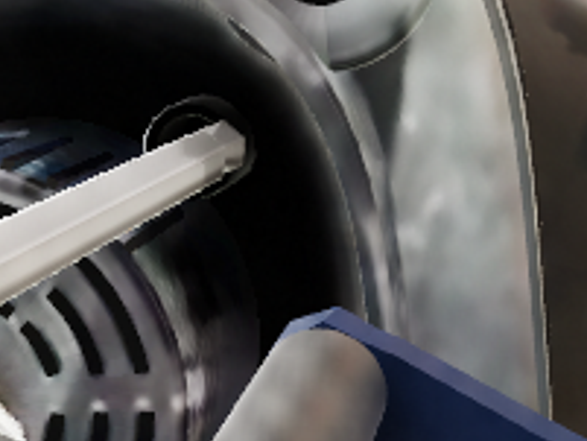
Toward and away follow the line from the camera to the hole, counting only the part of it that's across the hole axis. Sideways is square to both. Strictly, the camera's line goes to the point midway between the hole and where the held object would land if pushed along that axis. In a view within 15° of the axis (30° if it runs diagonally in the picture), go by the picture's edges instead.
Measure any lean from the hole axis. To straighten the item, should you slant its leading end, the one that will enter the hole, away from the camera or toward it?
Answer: away
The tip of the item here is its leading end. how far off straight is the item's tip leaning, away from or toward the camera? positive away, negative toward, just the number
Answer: -7°
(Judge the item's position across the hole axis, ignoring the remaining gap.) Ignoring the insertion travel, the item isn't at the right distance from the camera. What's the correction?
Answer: Move it farther from the camera.
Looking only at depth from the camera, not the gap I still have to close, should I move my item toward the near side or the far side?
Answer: Toward the far side.
